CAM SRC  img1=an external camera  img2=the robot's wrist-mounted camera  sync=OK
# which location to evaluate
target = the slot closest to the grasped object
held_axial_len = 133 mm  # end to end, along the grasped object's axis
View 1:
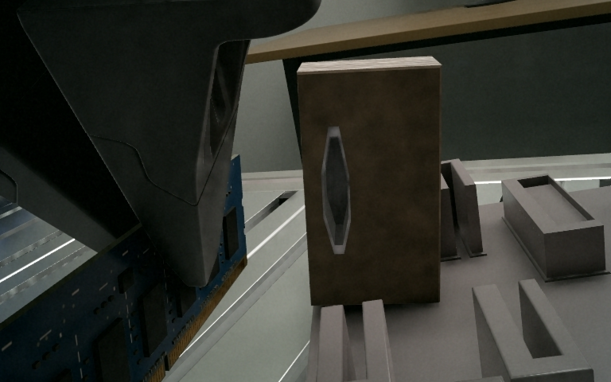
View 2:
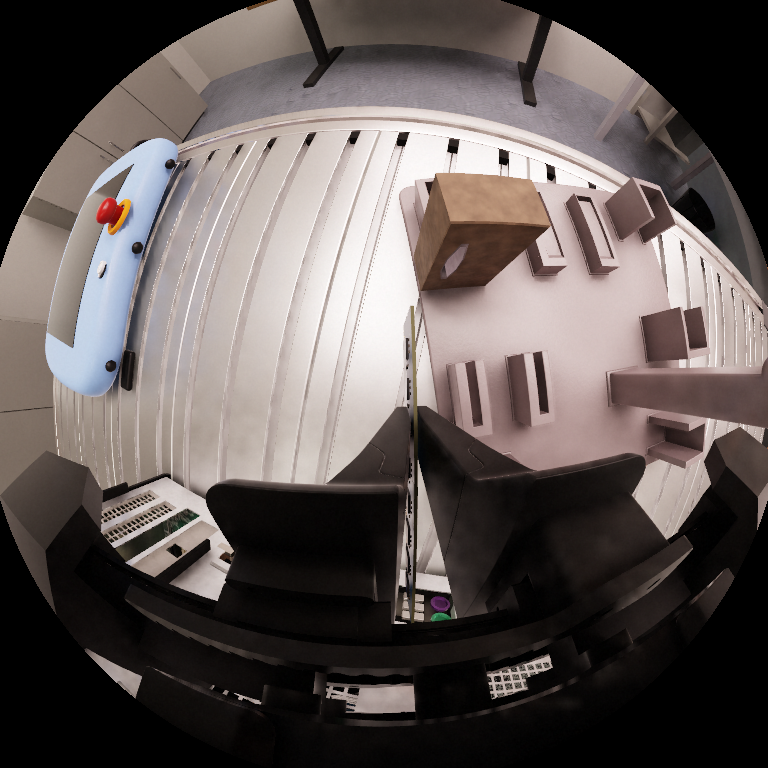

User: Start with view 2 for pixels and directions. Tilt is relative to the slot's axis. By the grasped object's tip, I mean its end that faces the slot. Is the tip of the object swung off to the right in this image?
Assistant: Yes.

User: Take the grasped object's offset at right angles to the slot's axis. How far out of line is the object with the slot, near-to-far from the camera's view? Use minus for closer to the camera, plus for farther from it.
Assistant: -8.8 mm

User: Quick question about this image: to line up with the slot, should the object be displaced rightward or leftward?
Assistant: It should be displaced rightward.

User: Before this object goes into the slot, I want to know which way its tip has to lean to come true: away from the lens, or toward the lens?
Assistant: Toward the lens
